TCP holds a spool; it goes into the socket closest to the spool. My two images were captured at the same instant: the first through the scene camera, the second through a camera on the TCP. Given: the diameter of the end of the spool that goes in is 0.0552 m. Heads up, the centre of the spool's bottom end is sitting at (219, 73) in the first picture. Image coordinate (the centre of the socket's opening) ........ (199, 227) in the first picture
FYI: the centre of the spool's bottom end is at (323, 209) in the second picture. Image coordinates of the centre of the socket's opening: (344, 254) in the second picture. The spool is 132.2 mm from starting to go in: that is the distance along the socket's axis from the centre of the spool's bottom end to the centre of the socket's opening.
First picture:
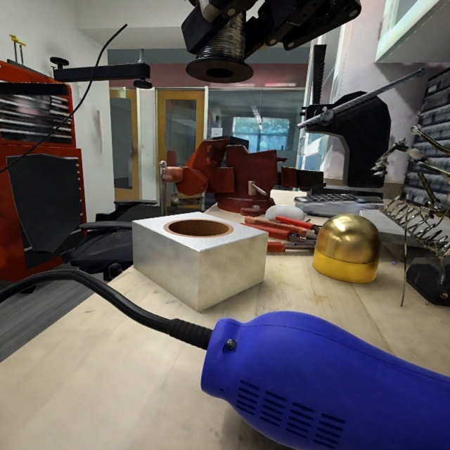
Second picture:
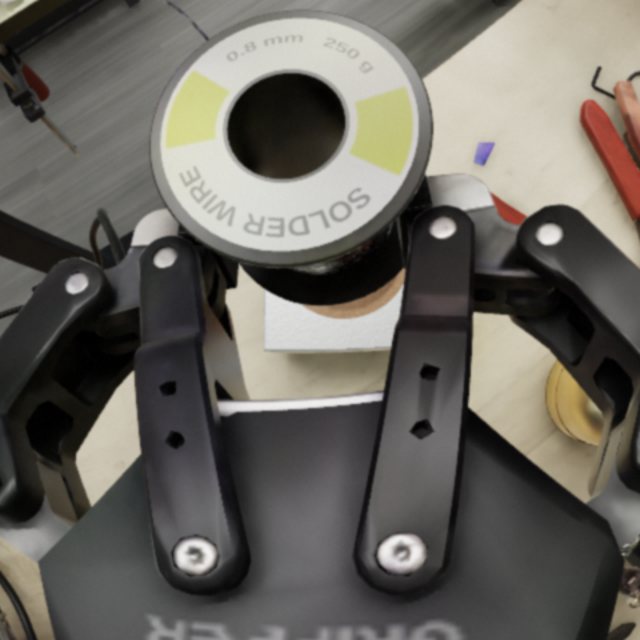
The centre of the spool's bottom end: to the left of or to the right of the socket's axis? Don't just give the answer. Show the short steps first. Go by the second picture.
Leading end at (323, 209), socket at (344, 254)
Gap along the axis ≈ 132.2 mm
Pushed straight in, it lands at (356, 277)
Its miss has a component of 12.0 px to the right
Scale that way ≈ 2.01 px/mm
Offset = 12.0 / 2.01 = 6.0 mm
Answer: Right
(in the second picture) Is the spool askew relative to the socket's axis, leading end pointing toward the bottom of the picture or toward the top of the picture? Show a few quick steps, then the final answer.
Leading end at (323, 209)
50 mm back along its center line: (293, 134)
If it were straight, that would be at (291, 141)
The difference has a component of 7.0 px toward the top of the picture
At about 4.66 px/mm, that's 7.0 / 4.66 = 1.5 mm
Its top leans asin(1.5 / 50) = 2° that way, so its leading end points toward the bottom of the picture
Answer: Down
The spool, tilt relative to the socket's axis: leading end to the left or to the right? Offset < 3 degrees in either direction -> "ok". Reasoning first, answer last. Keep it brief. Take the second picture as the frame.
Leading end at (323, 209)
50 mm back along its center line: (293, 134)
If it were straight, that would be at (291, 141)
The difference has a component of 2.1 px to the right
At about 5.06 px/mm, that's 2.1 / 5.06 = 0.4 mm
Its top leans asin(0.4 / 50) = 0° that way
Answer: ok
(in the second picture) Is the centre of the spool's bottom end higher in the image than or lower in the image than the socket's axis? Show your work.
Leading end at (323, 209), socket at (344, 254)
Gap along the axis ≈ 132.2 mm
Pushed straight in, it lands at (356, 277)
Its miss has a component of 23.4 px toward the bottom of the picture
Scale that way ≈ 1.9 px/mm
Offset = 23.4 / 1.9 = 12.3 mm
Answer: Lower
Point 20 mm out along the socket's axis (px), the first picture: (199, 206)
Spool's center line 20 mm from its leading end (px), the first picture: (220, 45)
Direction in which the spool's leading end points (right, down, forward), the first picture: [-0.04, 0.97, 0.23]
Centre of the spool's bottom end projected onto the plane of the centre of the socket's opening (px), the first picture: (212, 229)
